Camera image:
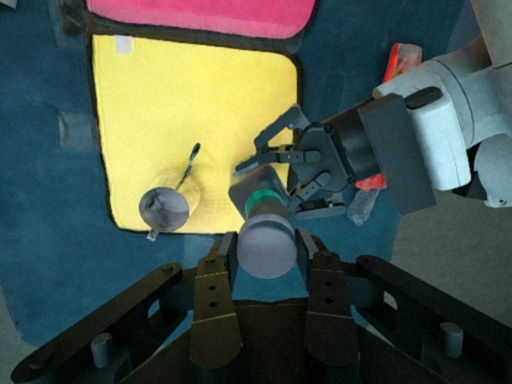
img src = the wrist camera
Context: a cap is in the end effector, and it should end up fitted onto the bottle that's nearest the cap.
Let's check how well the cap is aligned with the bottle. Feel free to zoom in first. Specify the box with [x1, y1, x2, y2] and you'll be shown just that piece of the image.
[220, 180, 320, 280]
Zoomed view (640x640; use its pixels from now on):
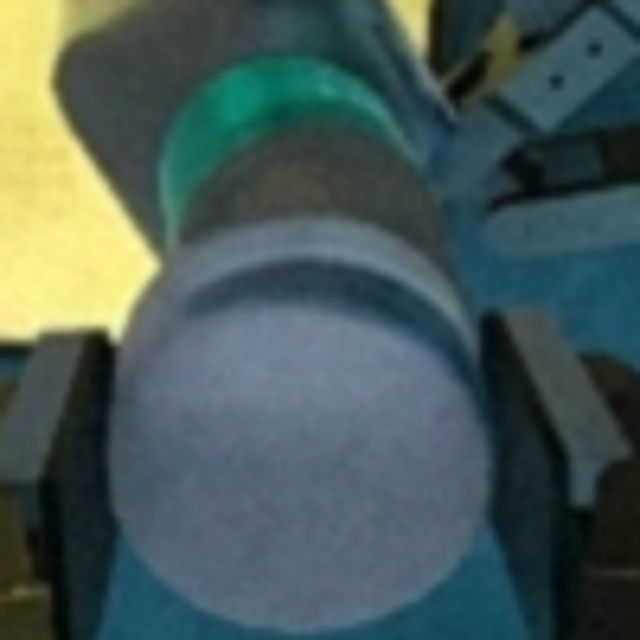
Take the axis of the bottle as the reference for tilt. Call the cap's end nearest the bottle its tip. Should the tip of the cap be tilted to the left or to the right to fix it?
The tip should be tilted to the left.
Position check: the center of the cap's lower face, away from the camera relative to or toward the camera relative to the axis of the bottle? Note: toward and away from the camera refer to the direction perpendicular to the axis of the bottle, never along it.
toward
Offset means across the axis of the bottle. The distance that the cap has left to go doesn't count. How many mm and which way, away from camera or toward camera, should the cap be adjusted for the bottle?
6.3 mm away from the camera.
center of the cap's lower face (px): [296, 371]
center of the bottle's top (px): [344, 340]
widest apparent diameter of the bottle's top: 262 px
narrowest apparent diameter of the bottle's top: 229 px
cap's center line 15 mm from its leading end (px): [300, 447]
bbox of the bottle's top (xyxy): [213, 220, 472, 455]
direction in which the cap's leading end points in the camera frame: [0.02, -0.33, 0.94]
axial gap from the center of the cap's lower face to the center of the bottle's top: 14.3 mm
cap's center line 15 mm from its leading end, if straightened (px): [316, 444]
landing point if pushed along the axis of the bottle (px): [280, 311]
